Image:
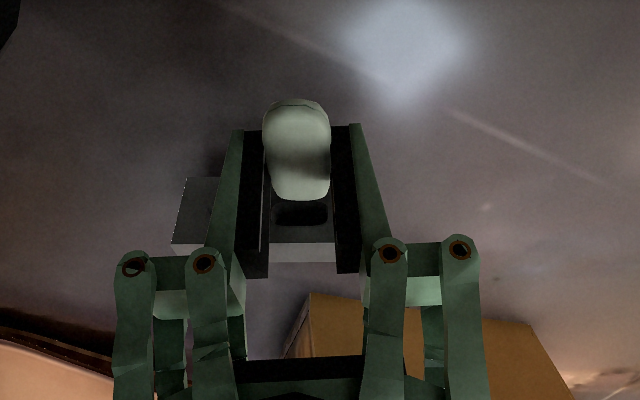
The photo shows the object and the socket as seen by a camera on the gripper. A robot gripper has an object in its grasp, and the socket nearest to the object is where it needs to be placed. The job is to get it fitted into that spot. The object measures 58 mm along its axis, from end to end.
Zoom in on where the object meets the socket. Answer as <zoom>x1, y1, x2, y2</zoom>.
<zoom>200, 30, 440, 270</zoom>
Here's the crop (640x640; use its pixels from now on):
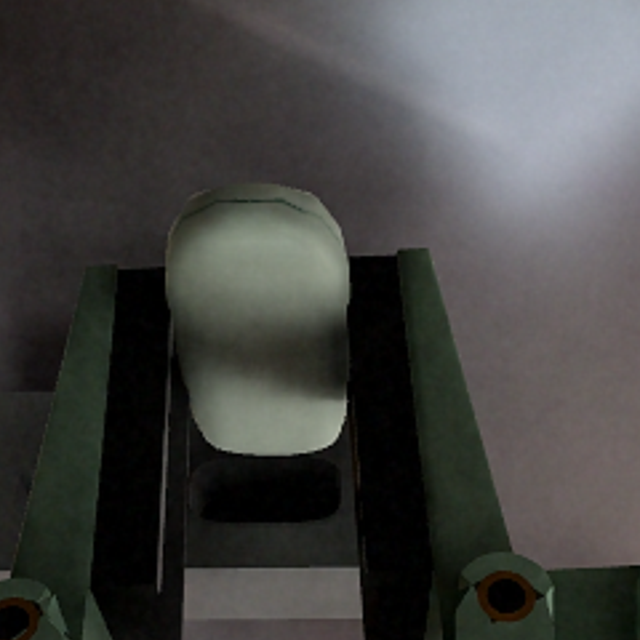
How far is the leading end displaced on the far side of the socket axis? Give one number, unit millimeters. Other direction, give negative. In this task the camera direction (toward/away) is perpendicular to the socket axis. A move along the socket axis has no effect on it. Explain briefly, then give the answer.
Leading end at [274, 445], socket at [265, 489]
Gap along the axis ≈ 6.6 mm
Pushed straight in, it lands at [276, 467]
Its miss has a component of 20.5 px to the far side
Scale that way ≈ 4.84 px/mm
Offset = 20.5 / 4.84 = 4.2 mm
Answer: 4.2
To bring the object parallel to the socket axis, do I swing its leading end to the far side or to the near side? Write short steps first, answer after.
If it were straight, the object would be seen about 35° from end-on
It's seen about 31° from end-on
Its tail end leans 35 - 31 = 4° to the near side, so its leading end points to the far side
Answer: near side
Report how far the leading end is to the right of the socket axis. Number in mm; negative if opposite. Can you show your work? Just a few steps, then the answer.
Leading end at [274, 445], socket at [265, 489]
Gap along the axis ≈ 6.6 mm
Pushed straight in, it lands at [276, 467]
Its miss has a component of 13.7 px right
Scale that way ≈ 5.81 px/mm
Offset = 13.7 / 5.81 = 2.4 mm
Answer: 2.4
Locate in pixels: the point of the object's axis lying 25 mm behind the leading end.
[265, 359]
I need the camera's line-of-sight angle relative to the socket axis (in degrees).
33
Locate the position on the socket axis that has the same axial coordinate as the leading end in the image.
[262, 467]
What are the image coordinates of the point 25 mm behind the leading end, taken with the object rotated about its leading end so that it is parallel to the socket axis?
[263, 349]
